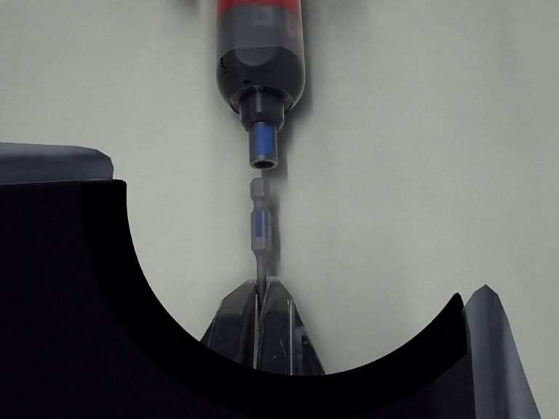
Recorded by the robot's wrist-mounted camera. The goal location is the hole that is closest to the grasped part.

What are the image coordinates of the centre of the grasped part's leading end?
(259, 179)

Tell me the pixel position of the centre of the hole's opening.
(263, 165)

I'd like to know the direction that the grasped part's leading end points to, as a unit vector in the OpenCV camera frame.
[-0.03, -0.98, 0.21]

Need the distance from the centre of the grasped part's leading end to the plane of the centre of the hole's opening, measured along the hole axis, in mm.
5 mm

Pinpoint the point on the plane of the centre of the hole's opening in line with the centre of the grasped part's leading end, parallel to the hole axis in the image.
(259, 166)

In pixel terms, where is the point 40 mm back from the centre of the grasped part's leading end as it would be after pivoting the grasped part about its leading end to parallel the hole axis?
(263, 292)

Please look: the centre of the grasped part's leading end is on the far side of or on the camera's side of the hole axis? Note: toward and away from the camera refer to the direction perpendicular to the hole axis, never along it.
Far side

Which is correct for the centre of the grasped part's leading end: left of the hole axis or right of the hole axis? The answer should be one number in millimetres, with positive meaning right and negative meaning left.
-2

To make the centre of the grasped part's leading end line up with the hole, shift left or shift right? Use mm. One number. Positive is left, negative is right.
-2
